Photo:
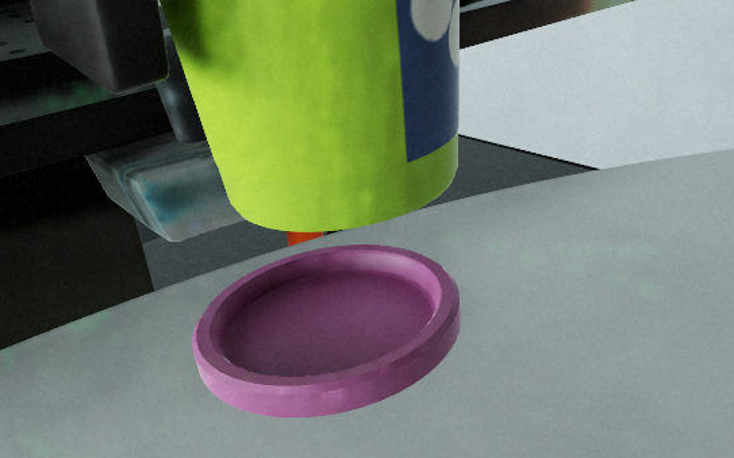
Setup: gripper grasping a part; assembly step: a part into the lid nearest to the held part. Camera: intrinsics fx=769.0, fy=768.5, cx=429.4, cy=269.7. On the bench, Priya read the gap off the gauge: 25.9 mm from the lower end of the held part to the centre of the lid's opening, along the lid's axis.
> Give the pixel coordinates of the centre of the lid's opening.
x=326, y=304

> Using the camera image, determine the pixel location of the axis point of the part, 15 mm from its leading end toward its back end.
x=332, y=89

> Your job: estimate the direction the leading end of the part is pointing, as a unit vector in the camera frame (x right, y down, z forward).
[0.09, 0.88, 0.47]

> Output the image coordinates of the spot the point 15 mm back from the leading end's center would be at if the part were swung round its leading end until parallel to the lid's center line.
x=332, y=89

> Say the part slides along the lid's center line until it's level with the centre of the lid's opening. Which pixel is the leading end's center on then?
x=367, y=321

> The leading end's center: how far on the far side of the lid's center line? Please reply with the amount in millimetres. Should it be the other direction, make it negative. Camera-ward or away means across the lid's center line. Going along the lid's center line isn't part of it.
-8.2

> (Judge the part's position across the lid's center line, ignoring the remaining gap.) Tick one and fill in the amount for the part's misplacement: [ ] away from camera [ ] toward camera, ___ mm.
Toward camera, 8.2 mm

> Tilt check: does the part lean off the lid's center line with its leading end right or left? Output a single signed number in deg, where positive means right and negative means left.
0

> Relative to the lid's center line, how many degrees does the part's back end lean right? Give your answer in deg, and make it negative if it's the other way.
0

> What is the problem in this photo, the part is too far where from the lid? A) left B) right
B

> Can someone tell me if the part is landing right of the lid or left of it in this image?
It's landing right of it.
